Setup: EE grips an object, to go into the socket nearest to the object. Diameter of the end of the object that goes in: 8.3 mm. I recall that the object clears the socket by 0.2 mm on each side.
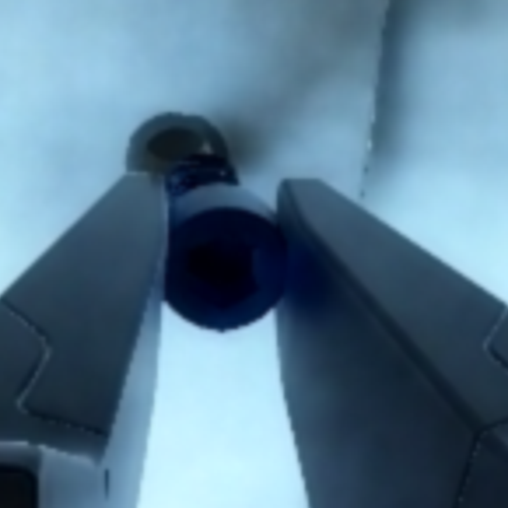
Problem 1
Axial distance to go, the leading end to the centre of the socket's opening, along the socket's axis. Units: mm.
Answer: 4 mm
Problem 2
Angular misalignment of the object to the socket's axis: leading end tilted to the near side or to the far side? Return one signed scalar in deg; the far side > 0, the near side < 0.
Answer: 7
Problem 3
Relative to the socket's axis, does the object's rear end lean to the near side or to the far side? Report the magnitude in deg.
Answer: Near side, 7 deg
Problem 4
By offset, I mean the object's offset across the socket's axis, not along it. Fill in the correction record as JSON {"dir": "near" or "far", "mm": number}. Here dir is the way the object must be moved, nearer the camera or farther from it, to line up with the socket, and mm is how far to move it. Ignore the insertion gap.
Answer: {"dir": "near", "mm": 2}
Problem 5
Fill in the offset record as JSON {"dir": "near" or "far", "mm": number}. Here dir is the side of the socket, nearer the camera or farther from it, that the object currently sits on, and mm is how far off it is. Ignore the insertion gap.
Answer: {"dir": "far", "mm": 2}
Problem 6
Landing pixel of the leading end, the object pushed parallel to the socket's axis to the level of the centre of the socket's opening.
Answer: (201, 169)
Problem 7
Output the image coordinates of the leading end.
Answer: (203, 184)
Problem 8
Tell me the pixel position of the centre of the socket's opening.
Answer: (177, 160)
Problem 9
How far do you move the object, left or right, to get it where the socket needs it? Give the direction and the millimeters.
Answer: 3 mm left
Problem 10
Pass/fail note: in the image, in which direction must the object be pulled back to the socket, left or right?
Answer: Left
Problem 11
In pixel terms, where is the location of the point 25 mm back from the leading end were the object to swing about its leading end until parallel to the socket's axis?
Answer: (218, 289)
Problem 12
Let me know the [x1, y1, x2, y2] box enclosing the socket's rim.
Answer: [141, 127, 212, 192]
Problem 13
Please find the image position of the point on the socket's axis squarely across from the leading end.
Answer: (178, 175)
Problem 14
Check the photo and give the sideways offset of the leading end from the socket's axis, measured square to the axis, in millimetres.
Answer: 3 mm
